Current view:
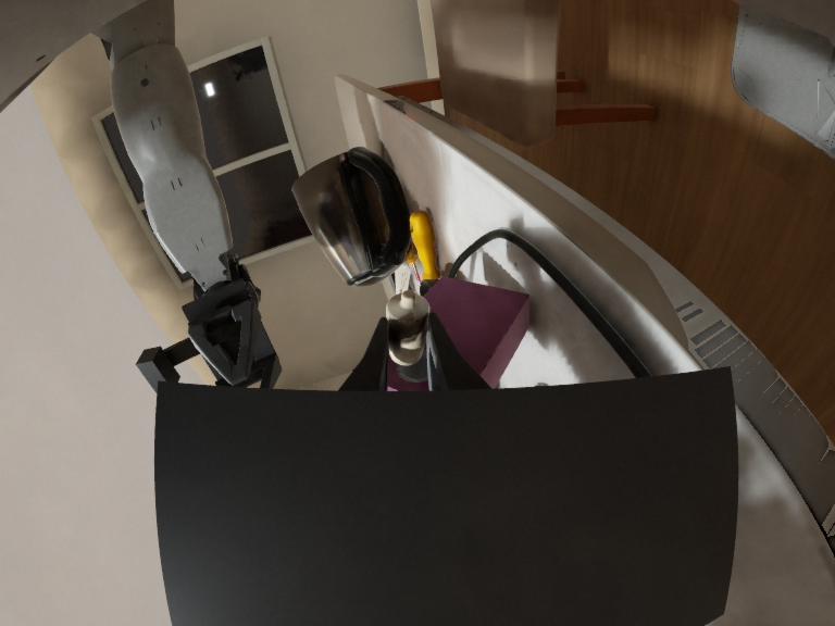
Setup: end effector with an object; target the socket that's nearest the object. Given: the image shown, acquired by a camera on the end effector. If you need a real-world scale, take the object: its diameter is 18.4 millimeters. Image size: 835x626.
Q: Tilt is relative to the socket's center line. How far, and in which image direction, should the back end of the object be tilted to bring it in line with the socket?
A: 11° to the left
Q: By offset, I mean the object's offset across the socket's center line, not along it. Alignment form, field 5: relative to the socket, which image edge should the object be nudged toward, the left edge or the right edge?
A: Right edge
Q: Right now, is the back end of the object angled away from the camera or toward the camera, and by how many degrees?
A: Toward the camera, 10 degrees
